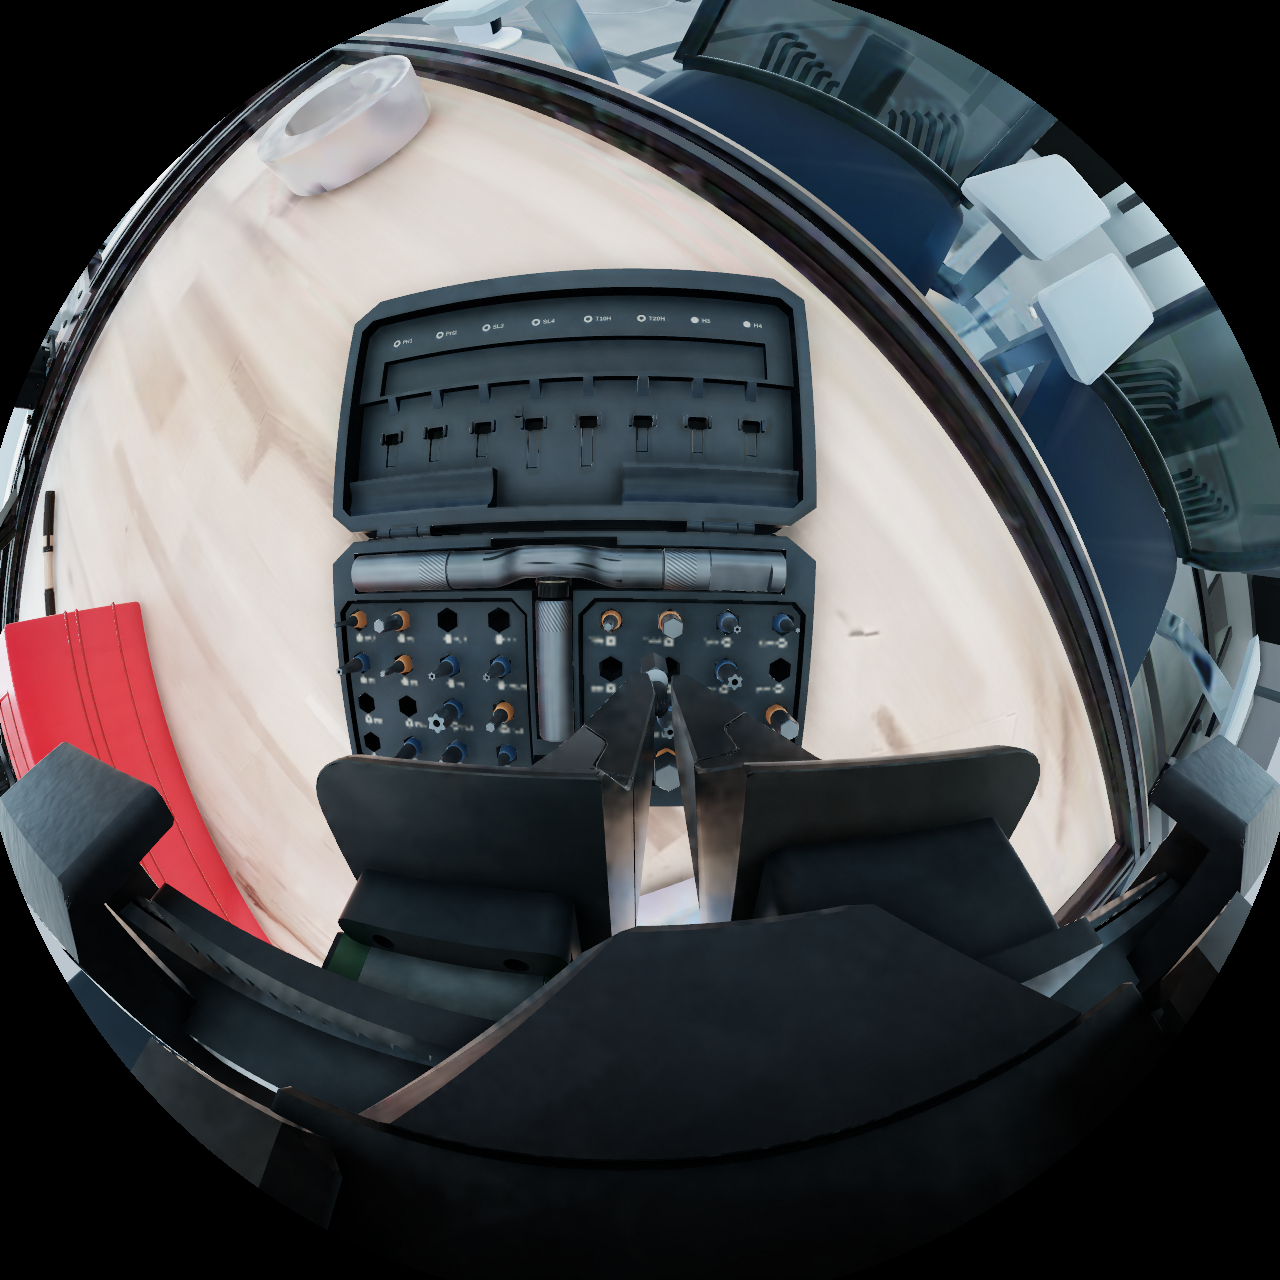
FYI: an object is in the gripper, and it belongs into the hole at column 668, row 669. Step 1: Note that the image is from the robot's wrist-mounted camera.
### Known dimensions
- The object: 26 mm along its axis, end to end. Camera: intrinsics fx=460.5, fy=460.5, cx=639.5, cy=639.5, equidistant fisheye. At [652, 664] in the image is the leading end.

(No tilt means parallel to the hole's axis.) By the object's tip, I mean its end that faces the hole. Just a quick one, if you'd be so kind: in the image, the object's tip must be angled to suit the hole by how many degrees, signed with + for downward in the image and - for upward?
+12°

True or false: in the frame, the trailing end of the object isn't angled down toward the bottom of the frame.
False

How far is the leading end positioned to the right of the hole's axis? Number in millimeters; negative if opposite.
-6

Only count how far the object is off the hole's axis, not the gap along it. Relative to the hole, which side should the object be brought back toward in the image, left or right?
Right

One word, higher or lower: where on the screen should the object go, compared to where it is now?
lower

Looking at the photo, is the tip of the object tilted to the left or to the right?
To the left.
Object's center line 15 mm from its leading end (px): [656, 690]
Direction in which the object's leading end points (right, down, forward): [-0.03, -0.36, 0.93]

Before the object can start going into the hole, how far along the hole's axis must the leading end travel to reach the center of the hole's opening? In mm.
Unclear from nearly end-on: probably 12 to 27 mm. A look from the side would settle it.
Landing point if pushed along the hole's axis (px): [650, 648]
